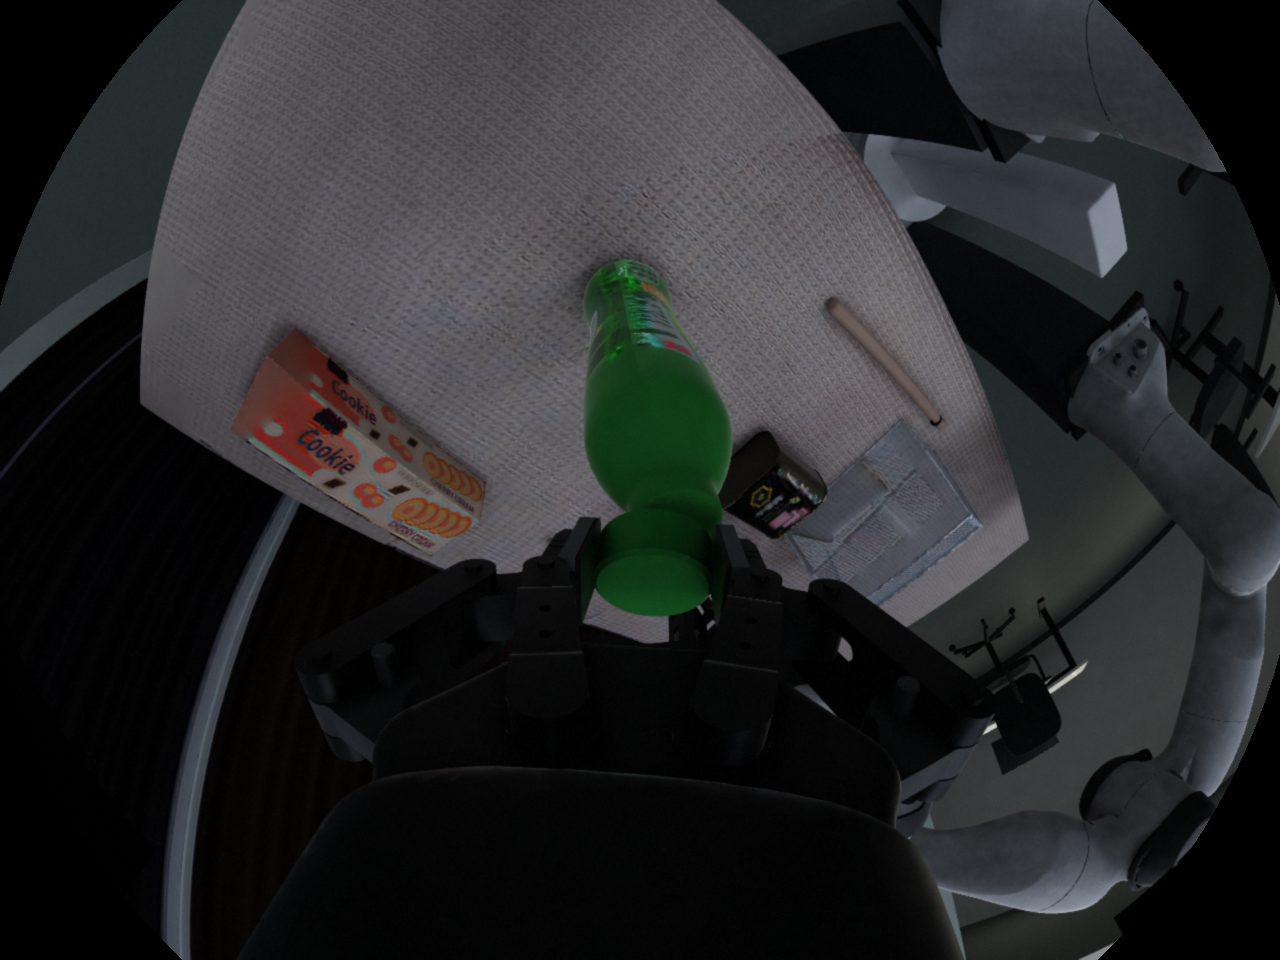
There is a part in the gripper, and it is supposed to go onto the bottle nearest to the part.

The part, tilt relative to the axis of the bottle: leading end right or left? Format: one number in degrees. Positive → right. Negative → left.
10
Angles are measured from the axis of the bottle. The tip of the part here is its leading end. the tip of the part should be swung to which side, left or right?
left
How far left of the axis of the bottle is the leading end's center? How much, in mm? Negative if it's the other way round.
9
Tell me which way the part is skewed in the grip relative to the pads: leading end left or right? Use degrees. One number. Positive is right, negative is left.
0
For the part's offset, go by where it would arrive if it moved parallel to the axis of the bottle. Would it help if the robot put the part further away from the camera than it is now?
No
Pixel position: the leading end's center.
x=655, y=547
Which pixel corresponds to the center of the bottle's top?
x=678, y=526
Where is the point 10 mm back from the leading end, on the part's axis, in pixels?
x=653, y=570
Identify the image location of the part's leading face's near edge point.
x=646, y=508
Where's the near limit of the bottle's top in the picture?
x=672, y=494
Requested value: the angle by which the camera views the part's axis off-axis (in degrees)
52
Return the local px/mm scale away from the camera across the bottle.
1.8
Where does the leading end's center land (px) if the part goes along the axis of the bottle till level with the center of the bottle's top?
x=653, y=535
